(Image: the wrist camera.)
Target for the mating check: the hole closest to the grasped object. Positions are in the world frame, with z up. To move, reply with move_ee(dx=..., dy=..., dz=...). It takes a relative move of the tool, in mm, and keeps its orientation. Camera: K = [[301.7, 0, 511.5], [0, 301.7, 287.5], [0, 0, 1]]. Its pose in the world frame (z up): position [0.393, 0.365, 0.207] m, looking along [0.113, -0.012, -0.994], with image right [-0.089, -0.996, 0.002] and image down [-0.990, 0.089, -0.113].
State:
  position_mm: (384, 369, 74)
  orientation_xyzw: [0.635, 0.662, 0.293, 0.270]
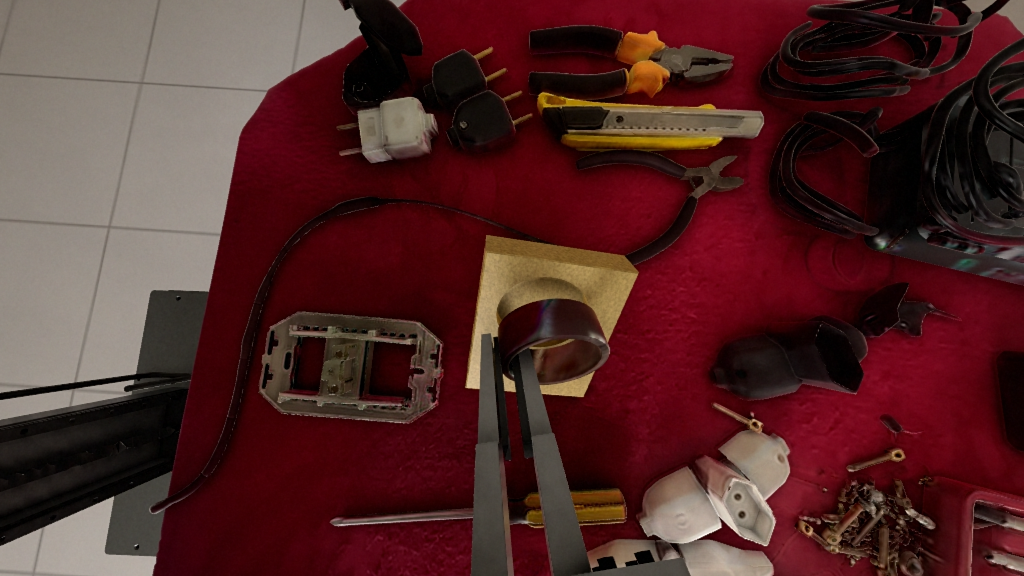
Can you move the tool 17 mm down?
move_ee(dx=0, dy=0, dz=-17)
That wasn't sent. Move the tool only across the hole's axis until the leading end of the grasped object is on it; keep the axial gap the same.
move_ee(dx=-4, dy=0, dz=-3)
